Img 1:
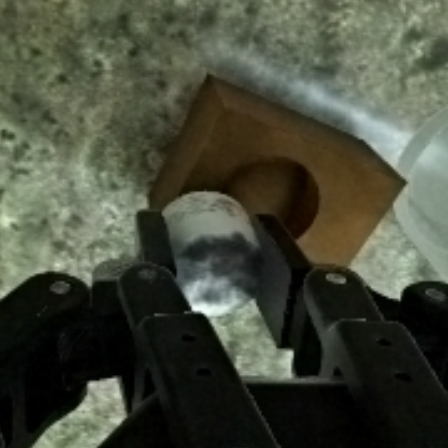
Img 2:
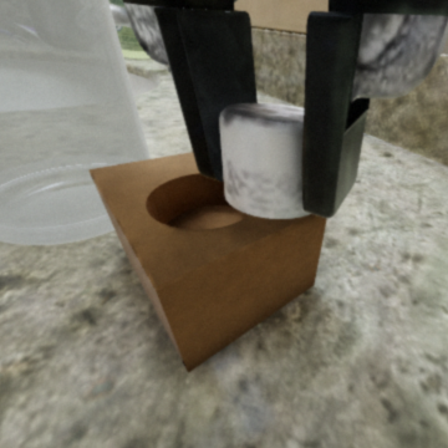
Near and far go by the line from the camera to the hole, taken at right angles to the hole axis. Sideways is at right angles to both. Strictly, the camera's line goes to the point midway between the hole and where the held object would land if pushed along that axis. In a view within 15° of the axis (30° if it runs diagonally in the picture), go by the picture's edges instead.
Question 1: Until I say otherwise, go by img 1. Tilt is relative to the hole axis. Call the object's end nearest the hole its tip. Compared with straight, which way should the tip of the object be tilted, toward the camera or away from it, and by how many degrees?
Away from the camera, 5°
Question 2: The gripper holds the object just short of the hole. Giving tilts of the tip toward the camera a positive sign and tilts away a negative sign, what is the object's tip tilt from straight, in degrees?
+5°
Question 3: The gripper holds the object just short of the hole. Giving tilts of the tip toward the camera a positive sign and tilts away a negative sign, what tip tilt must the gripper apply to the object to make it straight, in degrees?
-5°
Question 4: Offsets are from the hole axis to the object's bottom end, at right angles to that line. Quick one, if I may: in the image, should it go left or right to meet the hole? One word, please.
right
